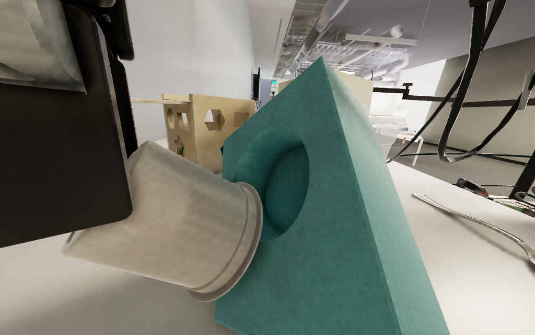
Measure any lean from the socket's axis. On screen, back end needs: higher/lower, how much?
Lower, 18°
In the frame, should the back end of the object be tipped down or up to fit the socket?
down
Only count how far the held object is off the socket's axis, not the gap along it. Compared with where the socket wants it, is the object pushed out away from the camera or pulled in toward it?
Pushed out
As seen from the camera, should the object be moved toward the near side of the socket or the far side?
near
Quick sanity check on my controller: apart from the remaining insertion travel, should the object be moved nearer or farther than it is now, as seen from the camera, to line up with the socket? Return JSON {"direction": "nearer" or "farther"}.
{"direction": "nearer"}
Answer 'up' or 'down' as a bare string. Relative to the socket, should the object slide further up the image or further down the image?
up
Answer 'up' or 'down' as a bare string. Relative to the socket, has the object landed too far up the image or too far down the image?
down
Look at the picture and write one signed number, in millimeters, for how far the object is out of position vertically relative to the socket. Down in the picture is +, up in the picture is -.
+25 mm
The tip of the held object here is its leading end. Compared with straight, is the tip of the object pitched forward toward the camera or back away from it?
The tip is pitched back away from the camera.
